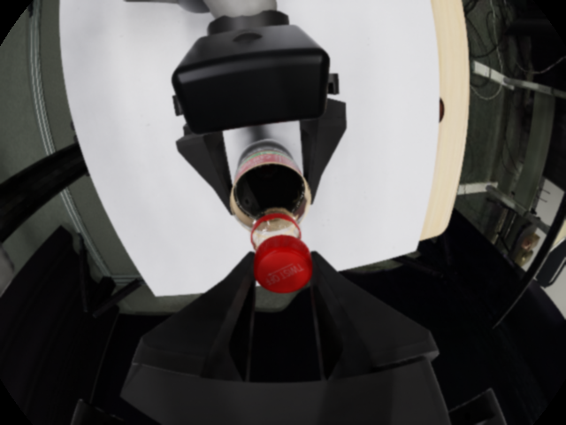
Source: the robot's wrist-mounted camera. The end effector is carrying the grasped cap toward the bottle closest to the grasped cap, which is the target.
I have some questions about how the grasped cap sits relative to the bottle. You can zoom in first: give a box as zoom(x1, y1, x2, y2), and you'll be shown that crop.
zoom(210, 200, 310, 300)
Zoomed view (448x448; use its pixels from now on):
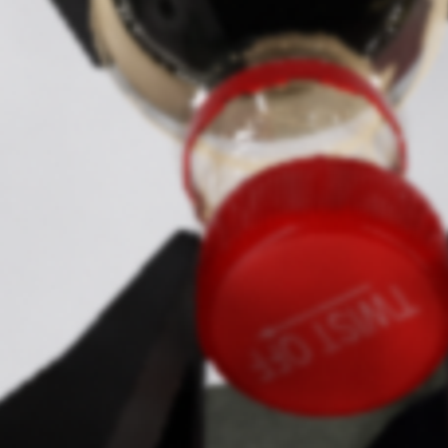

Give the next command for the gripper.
Tilt the grasped cap's back end 5° right and 7° away from the camera, pivoting on its leading end. Move the grasped cap 2 mm left. Then slide it straight on.
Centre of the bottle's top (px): (304, 229)
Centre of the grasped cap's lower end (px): (325, 262)
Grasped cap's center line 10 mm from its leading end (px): (326, 314)
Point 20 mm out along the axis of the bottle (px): (321, 345)
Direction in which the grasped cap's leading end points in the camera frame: [-0.02, -0.40, 0.92]

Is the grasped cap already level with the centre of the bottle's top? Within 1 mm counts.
No
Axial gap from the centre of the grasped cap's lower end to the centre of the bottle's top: 7 mm
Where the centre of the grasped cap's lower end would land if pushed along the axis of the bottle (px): (319, 227)
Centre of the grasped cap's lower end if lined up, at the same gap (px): (309, 264)
